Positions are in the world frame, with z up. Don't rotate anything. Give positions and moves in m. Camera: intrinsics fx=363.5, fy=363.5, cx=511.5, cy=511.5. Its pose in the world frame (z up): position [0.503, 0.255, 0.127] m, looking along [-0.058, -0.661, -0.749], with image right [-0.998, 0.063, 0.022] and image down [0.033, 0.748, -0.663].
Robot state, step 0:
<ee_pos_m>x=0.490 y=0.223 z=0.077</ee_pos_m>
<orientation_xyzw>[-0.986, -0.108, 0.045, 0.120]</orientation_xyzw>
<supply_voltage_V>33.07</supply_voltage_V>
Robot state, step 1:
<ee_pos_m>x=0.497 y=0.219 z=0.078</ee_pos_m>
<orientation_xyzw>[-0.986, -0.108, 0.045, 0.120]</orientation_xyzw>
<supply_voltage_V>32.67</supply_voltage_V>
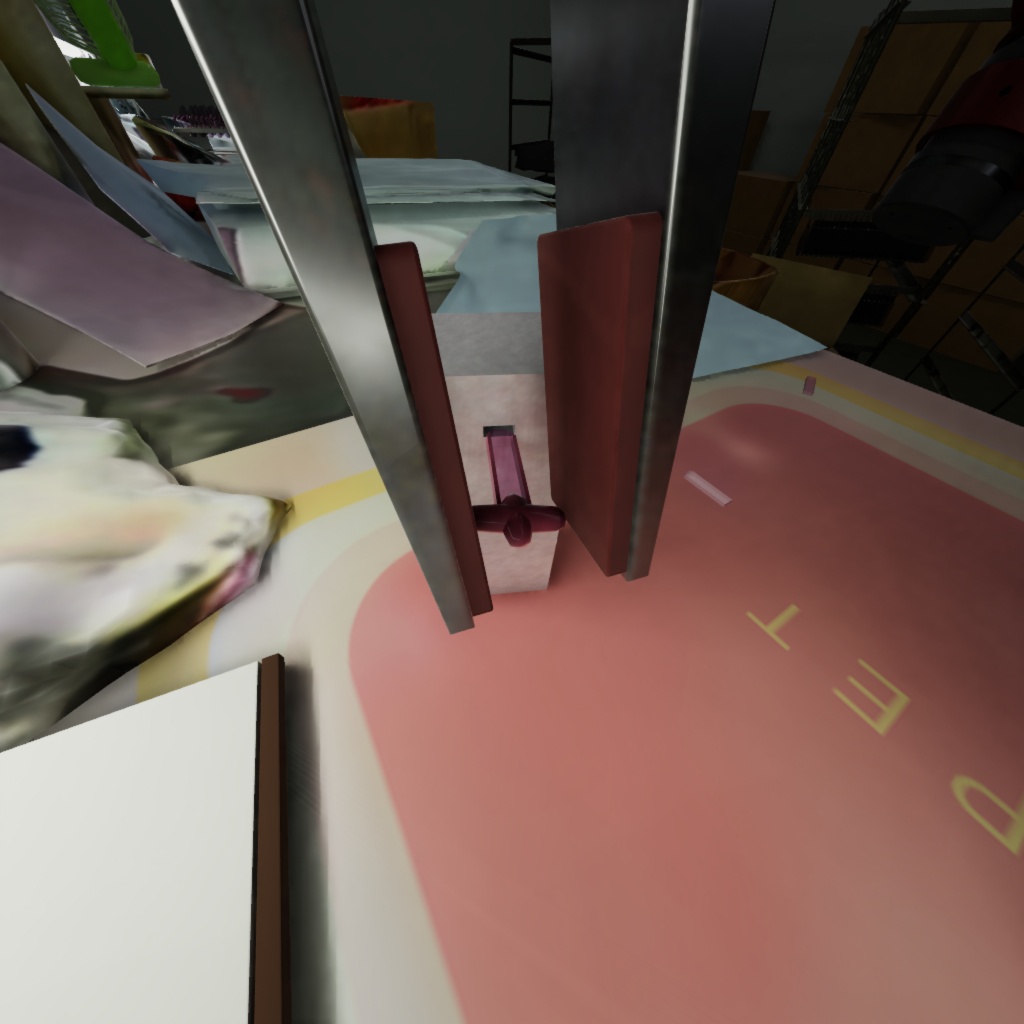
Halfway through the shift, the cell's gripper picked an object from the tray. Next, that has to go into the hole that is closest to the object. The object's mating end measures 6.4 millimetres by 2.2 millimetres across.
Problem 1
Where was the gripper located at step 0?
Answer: x=0.490 y=0.223 z=0.077
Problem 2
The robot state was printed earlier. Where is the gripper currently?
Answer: x=0.497 y=0.219 z=0.078
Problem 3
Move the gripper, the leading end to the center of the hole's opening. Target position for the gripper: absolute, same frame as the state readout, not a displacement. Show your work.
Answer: Now at x=0.497 y=0.219 z=0.078
Move by x=0.000 y=-0.001 z=0.000
x: 0.497 + 0.000 = 0.497
y: 0.219 - 0.001 = 0.218
z: 0.078 + 0.000 = 0.078
Answer: x=0.497 y=0.218 z=0.078
